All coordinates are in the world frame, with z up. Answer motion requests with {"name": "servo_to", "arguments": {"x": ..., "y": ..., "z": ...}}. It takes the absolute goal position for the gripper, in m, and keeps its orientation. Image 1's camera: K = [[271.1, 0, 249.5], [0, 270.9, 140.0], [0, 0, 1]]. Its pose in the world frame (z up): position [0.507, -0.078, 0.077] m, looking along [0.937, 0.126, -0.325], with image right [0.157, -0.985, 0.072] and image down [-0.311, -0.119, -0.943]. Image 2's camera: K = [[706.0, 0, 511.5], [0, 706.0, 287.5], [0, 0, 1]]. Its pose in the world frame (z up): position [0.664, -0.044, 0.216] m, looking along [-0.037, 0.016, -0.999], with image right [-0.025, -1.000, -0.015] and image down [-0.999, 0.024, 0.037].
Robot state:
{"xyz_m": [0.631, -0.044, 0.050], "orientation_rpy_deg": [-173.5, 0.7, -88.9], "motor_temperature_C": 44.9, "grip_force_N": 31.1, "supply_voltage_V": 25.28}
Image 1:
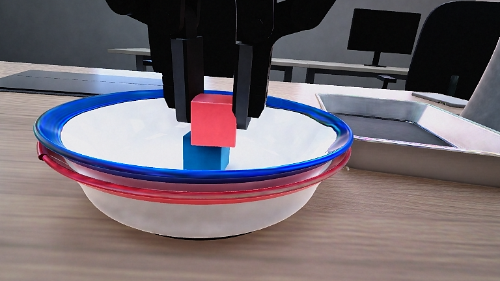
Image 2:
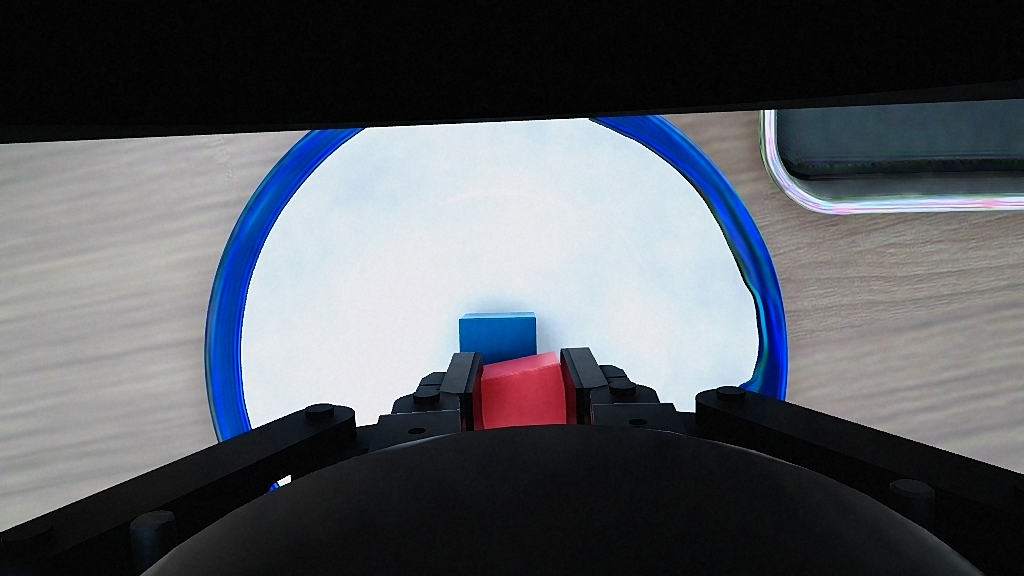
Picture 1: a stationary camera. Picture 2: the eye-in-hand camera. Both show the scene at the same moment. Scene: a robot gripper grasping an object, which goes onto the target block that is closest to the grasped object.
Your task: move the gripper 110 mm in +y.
{"name": "servo_to", "arguments": {"x": 0.631, "y": 0.066, "z": 0.050}}
